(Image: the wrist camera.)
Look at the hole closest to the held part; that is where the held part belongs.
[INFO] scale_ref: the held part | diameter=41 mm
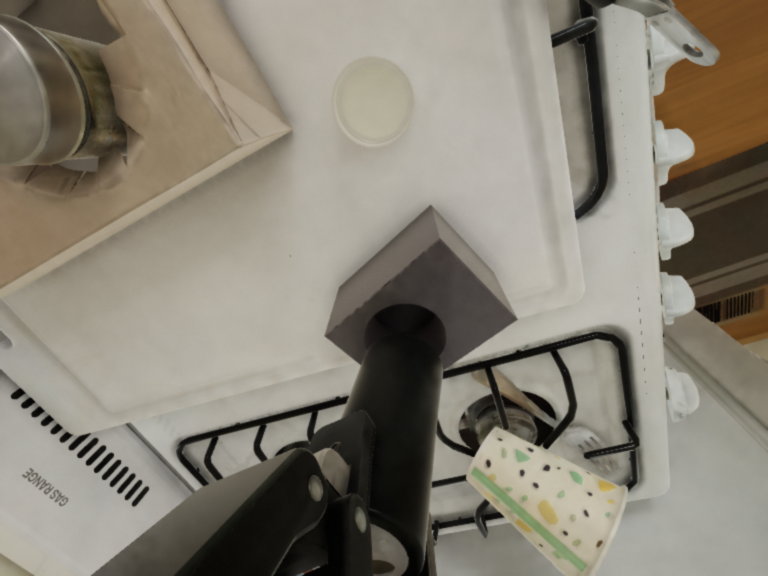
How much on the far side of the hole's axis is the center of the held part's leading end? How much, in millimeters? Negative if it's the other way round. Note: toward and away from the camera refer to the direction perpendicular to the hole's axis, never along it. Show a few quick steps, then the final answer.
Leading end at x=402, y=367, hole at x=404, y=339
Gap along the axis ≈ 15.0 mm
Pushed straight in, it lands at x=402, y=349
Its miss has a component of 10.7 px further from the camera
Scale that way ≈ 1.49 px/mm
Offset = 10.7 / 1.49 = 7.2 mm
Answer: 7.2
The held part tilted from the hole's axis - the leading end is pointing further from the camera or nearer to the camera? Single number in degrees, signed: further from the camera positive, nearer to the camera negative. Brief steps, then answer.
Leading end at x=402, y=367
50 mm back along its center line: x=384, y=442
If it were straight, that would be at x=403, y=451
The difference has a component of 6.8 px nearer to the camera
At about 1.73 px/mm, that's 6.8 / 1.73 = 3.9 mm
Its back end leans asin(3.9 / 50) = 4° that way, so its leading end points further from the camera
Answer: 4
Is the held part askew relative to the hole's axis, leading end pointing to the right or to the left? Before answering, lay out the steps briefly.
Leading end at x=402, y=367
50 mm back along its center line: x=384, y=442
If it were straight, that would be at x=403, y=451
The difference has a component of 19.5 px to the left
At about 2.53 px/mm, that's 19.5 / 2.53 = 7.7 mm
Its back end leans asin(7.7 / 50) = 9° that way, so its leading end points to the right
Answer: right
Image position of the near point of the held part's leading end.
x=402, y=333
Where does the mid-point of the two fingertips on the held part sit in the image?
x=374, y=466
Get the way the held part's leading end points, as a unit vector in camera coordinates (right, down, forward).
[0.19, -0.40, 0.90]
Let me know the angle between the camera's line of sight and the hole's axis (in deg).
36
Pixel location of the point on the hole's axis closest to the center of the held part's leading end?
x=405, y=356
